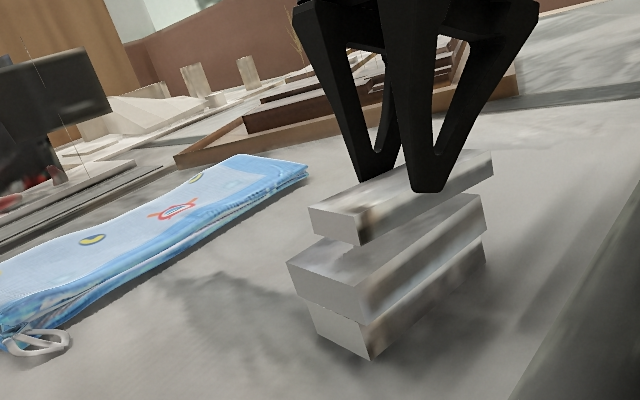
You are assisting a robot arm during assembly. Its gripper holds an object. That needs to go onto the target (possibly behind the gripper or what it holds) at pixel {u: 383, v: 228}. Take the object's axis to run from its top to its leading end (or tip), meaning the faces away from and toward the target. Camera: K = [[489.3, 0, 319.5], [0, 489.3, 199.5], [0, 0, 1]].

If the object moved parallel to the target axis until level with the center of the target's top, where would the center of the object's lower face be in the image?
(412, 220)
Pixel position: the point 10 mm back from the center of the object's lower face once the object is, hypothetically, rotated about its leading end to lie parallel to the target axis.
(402, 181)
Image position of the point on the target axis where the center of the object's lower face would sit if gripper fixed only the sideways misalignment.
(378, 210)
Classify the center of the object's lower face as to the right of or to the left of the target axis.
right
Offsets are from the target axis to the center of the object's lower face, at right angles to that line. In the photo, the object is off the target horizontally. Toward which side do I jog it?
The left side
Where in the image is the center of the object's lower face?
(407, 203)
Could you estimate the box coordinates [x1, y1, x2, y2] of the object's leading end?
[314, 171, 493, 246]
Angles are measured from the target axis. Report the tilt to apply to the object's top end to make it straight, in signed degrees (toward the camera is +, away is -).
+3.1°
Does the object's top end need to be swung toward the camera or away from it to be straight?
The top end needs to be swung toward the camera.
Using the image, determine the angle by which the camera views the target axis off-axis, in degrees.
65.6°
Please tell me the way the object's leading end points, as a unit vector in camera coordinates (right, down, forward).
[0.23, 0.93, 0.29]
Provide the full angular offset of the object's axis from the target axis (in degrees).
5.0°
